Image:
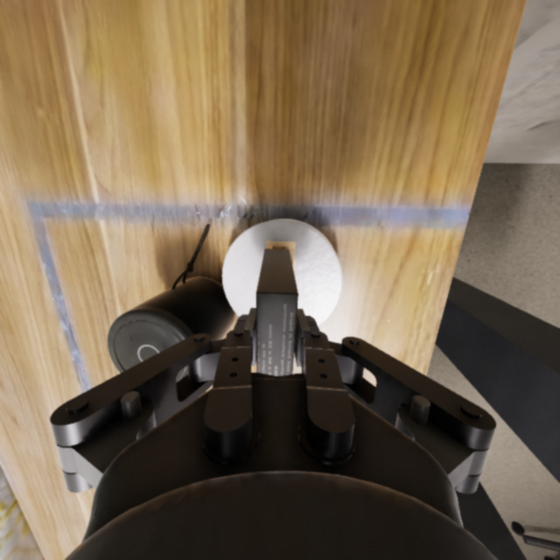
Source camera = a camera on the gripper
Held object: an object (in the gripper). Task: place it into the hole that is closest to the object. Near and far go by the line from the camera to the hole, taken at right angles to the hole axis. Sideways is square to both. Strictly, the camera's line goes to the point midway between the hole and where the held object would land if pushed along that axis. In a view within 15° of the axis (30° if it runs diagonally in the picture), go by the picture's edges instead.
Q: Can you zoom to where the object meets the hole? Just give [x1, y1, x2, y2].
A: [160, 220, 330, 390]
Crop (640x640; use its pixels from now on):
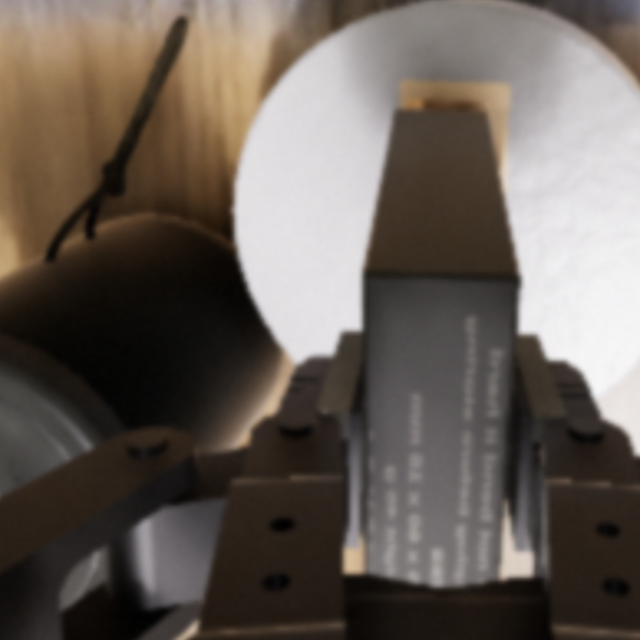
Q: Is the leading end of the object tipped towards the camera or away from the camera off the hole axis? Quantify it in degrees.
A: Towards, 1°
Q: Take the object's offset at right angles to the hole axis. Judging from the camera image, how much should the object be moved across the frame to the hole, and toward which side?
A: 2.8 mm toward the right
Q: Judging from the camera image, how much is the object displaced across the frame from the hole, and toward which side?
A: 2.8 mm toward the left
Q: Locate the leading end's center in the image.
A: (437, 242)
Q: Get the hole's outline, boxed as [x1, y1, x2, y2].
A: [406, 98, 503, 364]
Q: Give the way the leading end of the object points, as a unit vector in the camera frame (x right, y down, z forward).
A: [-0.01, -0.38, 0.93]
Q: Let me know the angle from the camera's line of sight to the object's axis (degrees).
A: 23°
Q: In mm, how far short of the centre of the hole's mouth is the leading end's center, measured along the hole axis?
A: Can't tell exactly at this size: roughly 0 to 15 mm. A closer look would settle it.
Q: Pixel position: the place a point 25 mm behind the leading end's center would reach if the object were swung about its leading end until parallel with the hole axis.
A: (418, 276)
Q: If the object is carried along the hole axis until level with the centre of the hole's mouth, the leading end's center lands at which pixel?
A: (440, 236)
